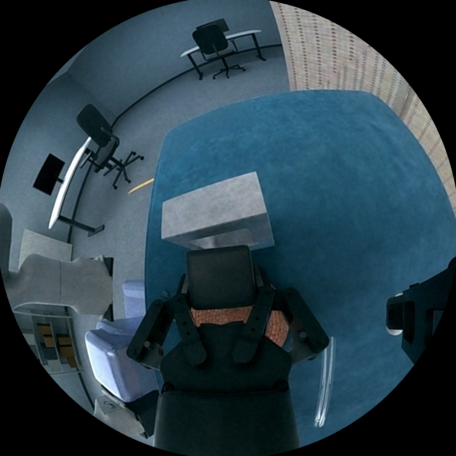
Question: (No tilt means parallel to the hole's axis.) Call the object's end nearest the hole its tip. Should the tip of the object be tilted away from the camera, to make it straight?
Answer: Yes
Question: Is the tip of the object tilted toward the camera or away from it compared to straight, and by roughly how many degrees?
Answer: Toward the camera, 6°
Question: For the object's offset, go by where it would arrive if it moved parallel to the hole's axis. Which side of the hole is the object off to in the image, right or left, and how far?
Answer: Left, 9.0 mm
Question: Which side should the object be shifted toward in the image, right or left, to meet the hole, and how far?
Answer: Right, 9.0 mm
